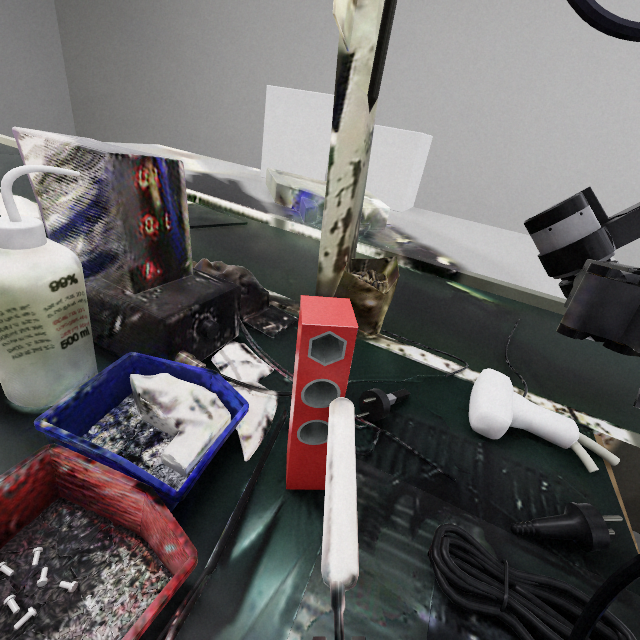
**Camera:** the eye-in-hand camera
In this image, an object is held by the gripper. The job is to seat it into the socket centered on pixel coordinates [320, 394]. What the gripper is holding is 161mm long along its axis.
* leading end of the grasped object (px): (341, 404)
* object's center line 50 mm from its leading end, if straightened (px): (352, 466)
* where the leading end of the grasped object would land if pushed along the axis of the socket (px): (341, 403)
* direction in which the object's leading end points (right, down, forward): [0.05, -0.52, 0.85]
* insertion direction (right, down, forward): [-0.06, -0.50, 0.86]
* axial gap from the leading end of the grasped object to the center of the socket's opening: 0.6 mm
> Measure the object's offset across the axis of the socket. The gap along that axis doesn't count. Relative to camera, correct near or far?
Near
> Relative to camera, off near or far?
Far
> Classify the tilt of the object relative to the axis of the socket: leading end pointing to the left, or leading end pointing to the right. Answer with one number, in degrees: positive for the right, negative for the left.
7
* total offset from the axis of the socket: 17.1 mm
